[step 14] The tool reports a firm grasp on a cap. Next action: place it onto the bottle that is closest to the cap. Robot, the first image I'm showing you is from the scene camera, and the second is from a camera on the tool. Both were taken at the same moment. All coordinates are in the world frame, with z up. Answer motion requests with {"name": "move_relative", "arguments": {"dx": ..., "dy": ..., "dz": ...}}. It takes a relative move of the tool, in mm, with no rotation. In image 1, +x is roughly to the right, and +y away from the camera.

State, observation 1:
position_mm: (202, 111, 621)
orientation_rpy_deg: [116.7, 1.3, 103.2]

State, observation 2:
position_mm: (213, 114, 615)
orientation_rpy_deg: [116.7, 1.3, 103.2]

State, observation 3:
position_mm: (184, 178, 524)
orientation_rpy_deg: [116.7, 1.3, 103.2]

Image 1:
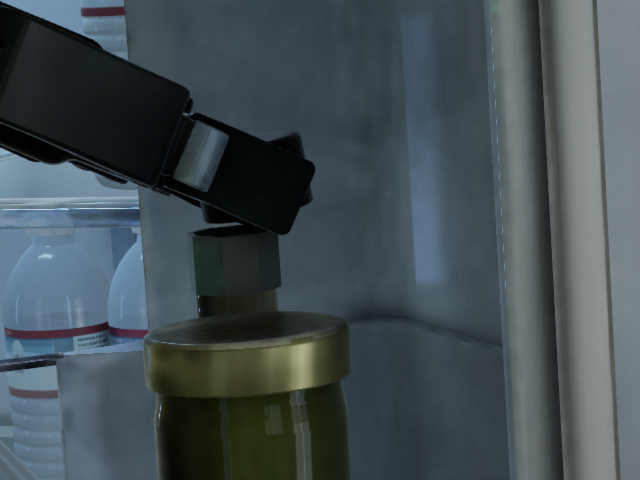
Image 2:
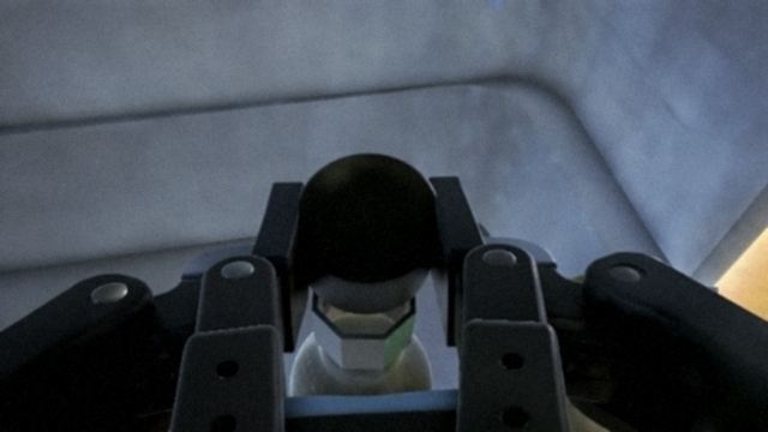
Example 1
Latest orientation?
[116.7, 1.3, 103.2]
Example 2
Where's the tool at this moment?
(184, 178, 524)
